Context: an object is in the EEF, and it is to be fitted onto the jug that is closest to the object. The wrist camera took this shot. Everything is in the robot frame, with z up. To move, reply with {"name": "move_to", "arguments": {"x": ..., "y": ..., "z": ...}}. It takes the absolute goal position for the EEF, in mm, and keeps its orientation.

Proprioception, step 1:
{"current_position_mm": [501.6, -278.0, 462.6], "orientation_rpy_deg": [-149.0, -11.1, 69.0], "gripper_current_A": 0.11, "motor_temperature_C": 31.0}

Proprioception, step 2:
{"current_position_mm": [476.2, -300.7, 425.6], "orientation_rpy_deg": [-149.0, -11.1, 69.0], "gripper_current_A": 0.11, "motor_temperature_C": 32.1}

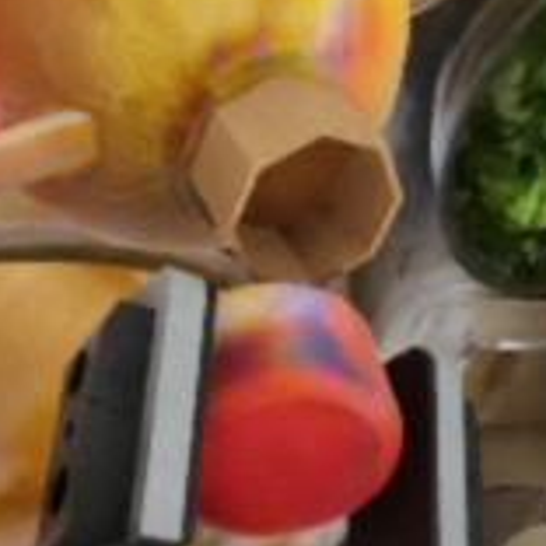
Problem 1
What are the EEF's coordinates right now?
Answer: [476.2, -300.7, 425.6]

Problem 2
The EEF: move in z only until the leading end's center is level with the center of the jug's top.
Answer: {"name": "move_to", "arguments": {"x": 476.2, "y": -300.7, "z": 416.8}}

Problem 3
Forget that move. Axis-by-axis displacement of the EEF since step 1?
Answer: [-25.4, -22.7, -37.0]
